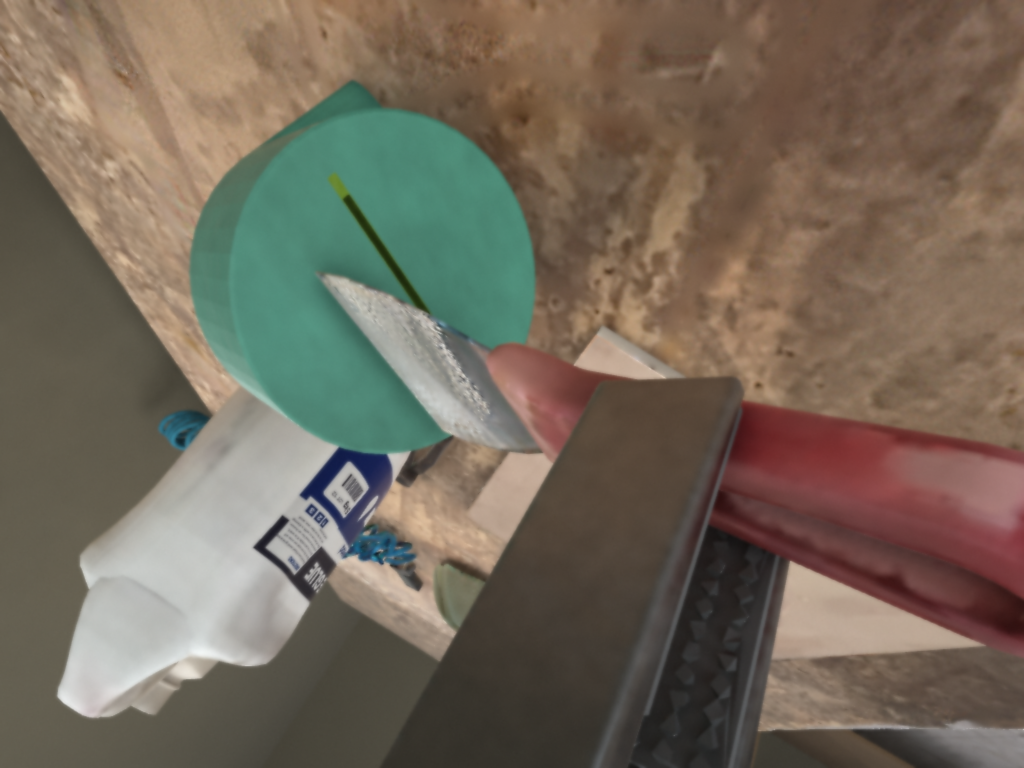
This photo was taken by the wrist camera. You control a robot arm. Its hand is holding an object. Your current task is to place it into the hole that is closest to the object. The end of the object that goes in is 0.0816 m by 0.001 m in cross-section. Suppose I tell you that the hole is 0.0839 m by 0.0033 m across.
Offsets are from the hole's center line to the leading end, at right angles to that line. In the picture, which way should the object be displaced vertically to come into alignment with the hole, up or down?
Up
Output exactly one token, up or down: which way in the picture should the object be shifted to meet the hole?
up
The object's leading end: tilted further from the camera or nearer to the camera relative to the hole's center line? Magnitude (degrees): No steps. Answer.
3 degrees further
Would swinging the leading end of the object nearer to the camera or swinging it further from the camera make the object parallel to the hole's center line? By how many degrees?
3 degrees nearer
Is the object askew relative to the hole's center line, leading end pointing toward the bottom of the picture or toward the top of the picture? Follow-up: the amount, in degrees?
1 degree down
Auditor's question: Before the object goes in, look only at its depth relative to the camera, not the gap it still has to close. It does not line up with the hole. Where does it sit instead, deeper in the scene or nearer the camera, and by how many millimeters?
Nearer the camera, 6.3 mm
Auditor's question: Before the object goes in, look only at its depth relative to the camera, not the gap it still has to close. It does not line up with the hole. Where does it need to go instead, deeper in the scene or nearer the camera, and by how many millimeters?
Deeper in the scene, 6.3 mm
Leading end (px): [386, 358]
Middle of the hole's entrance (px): [411, 291]
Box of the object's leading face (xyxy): [315, 271, 444, 431]
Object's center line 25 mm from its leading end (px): [416, 368]
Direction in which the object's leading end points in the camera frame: [-0.59, -0.17, 0.79]
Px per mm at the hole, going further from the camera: 2.3
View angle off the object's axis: 26 degrees
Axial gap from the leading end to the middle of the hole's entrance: 3.7 mm
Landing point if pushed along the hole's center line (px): [381, 357]
